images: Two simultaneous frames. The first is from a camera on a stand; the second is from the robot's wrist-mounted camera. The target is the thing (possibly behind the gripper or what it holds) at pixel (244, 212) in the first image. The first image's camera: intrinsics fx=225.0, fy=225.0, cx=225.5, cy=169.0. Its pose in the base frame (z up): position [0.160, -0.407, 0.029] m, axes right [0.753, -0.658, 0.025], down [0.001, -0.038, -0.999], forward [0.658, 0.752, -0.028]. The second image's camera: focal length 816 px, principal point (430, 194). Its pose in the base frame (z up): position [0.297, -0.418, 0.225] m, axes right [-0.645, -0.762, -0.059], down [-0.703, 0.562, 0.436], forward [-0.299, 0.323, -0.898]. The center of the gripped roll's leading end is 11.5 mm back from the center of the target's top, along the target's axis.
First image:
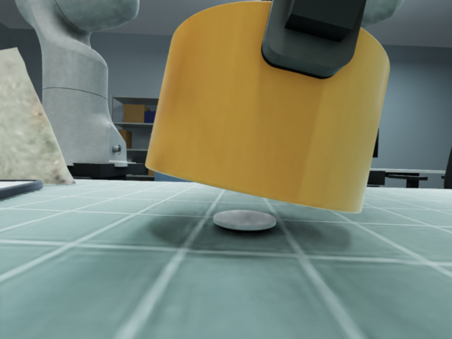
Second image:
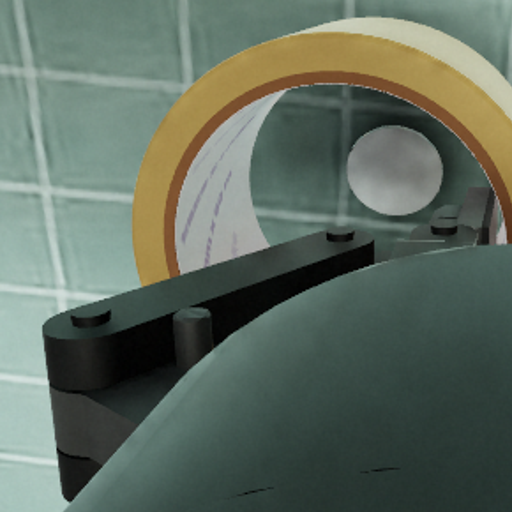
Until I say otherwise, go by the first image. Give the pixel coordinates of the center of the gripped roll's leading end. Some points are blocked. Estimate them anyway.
(247, 187)
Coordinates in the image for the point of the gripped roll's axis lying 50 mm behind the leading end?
(268, 85)
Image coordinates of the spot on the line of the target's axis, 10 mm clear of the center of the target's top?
(244, 191)
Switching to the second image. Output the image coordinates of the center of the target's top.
(393, 176)
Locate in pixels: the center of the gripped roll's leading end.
(376, 187)
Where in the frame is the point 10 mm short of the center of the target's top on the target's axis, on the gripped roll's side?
(389, 190)
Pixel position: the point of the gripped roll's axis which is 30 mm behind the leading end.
(357, 218)
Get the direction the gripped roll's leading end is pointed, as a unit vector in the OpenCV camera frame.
[0.09, -0.27, 0.96]
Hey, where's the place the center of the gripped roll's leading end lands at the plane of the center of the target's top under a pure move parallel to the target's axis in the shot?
(381, 170)
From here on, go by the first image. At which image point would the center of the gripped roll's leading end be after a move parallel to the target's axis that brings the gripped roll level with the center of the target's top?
(246, 211)
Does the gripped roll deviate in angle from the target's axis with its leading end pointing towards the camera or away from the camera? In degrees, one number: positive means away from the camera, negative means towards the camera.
-3.1
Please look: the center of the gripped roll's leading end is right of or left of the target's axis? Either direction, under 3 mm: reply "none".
none
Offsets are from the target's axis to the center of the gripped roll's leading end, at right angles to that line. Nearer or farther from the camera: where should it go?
nearer
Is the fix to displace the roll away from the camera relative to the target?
No
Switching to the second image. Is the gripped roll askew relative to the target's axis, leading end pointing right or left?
Right
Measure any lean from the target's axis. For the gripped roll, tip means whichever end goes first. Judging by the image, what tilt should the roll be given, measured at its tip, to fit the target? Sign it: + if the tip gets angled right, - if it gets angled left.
-4.5°
